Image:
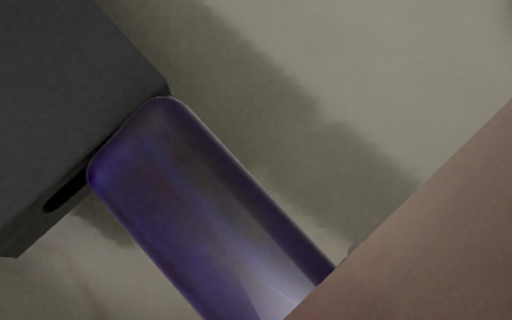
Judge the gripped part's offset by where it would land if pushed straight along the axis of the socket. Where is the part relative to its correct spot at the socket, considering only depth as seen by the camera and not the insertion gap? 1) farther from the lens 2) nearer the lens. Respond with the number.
2

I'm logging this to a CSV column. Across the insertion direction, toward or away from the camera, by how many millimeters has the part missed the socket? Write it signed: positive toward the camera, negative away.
10.6

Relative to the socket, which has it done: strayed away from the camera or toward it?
toward

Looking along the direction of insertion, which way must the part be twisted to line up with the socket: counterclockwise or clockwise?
clockwise

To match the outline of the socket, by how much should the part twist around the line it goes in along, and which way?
Clockwise, 14°.

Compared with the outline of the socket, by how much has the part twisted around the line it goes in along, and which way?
Anticlockwise, 14°.

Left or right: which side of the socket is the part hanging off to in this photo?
right

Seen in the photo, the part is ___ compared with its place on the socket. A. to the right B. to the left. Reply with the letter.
A

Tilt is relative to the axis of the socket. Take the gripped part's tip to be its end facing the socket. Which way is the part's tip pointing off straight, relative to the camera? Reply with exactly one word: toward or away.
away
